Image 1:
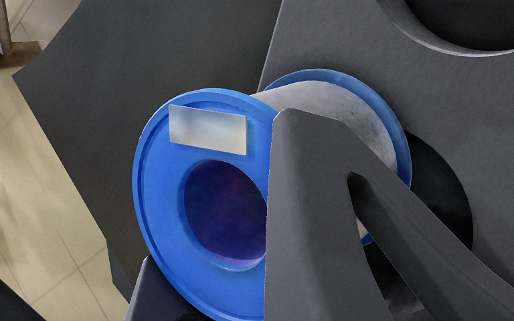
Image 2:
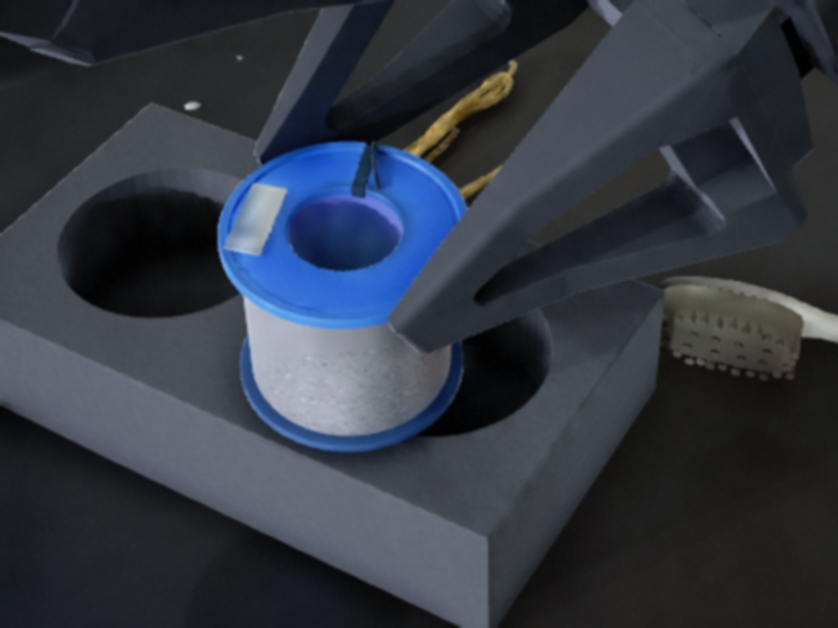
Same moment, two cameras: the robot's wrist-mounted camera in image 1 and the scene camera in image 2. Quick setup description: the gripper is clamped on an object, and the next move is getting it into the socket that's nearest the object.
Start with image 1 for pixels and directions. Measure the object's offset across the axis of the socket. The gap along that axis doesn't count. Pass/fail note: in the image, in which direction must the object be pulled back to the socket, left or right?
Right
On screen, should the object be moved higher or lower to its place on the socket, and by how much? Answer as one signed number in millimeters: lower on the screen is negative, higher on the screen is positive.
-15 mm
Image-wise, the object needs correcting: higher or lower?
Lower
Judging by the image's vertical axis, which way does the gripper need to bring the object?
Down
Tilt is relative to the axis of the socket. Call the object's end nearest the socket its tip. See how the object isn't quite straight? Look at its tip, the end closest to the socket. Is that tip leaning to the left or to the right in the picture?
Right
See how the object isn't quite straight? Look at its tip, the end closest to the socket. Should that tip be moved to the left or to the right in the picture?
Left
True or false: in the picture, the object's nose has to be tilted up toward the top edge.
False
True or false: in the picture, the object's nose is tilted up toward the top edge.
True
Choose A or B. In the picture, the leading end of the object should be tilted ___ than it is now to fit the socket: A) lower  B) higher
A
